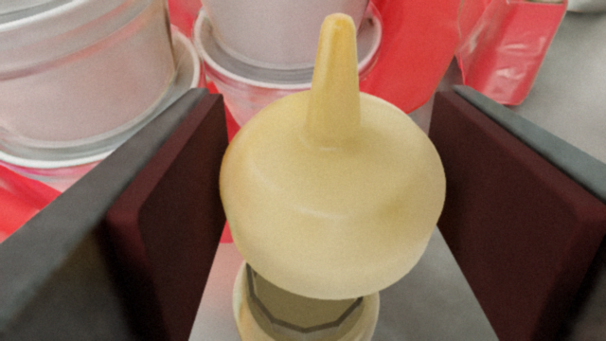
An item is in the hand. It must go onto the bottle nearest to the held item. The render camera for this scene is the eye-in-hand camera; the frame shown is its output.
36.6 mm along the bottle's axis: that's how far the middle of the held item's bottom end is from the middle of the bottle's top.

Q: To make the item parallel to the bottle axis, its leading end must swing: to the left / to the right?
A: left

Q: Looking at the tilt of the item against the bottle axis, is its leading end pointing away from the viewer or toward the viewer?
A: toward

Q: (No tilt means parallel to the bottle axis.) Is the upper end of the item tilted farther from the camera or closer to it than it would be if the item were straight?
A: farther

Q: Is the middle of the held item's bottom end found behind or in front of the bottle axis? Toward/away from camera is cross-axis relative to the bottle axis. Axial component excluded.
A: behind

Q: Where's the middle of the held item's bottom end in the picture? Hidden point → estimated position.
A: x=328, y=205

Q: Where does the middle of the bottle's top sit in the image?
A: x=307, y=267

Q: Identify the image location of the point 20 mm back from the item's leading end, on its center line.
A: x=332, y=136

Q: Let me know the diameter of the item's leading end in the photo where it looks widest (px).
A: 201 px

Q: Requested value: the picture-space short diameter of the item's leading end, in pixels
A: 163 px

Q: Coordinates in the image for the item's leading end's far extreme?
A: x=332, y=138

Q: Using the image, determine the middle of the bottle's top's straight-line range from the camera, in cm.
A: 11.1 cm

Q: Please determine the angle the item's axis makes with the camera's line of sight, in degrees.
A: 36.6°

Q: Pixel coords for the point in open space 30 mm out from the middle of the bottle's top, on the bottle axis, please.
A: x=308, y=221

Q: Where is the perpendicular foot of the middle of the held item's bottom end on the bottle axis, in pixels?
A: x=308, y=207

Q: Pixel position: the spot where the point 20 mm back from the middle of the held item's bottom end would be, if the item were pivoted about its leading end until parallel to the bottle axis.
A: x=335, y=148
